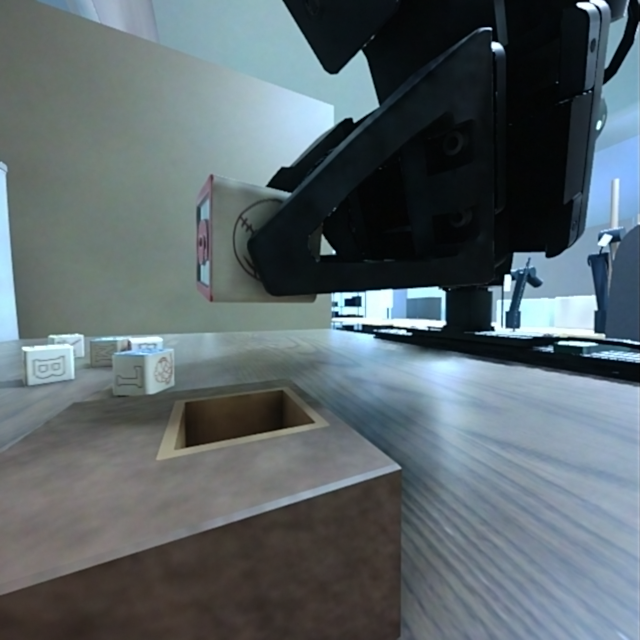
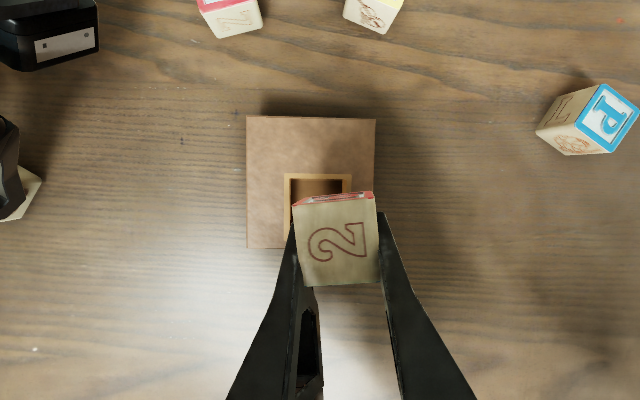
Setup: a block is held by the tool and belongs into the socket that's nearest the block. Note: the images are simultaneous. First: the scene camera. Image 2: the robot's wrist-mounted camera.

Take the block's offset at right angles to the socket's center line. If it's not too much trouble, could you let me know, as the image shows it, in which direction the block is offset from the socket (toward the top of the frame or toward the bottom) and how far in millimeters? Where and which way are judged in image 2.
Toward the bottom of the frame, 4.9 mm
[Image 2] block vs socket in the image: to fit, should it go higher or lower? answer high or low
high
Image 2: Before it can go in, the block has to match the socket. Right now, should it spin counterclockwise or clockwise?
clockwise
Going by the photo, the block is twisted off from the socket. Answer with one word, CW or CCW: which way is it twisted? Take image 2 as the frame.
CCW
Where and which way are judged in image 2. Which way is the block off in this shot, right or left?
It's off to the right.
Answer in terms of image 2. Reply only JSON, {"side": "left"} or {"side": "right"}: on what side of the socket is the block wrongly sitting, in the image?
{"side": "right"}
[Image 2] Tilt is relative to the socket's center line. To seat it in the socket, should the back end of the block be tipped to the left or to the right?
right
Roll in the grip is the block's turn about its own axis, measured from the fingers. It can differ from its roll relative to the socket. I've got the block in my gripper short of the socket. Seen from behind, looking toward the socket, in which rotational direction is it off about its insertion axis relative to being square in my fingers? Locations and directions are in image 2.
Clockwise
